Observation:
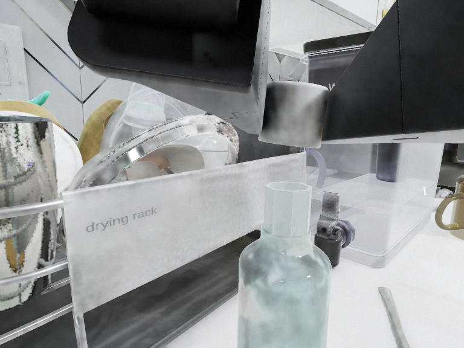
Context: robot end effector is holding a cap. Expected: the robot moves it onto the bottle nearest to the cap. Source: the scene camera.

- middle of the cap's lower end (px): (288, 144)
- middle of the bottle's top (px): (288, 186)
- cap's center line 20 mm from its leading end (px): (296, 89)
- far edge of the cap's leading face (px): (288, 142)
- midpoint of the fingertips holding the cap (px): (282, 128)
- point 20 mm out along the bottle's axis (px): (291, 133)
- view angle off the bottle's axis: 78°
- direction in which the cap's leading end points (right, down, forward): [-0.12, 0.98, 0.17]
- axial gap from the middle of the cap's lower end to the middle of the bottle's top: 16 mm
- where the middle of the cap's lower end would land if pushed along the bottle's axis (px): (286, 186)
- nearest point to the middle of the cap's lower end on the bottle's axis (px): (290, 144)
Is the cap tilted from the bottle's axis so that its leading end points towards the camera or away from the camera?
towards
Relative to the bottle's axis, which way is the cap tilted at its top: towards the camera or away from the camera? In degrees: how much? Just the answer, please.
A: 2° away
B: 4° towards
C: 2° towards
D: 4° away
A
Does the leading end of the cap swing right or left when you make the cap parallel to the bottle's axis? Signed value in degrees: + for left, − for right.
-6
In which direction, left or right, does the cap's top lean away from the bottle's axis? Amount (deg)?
right, 6°
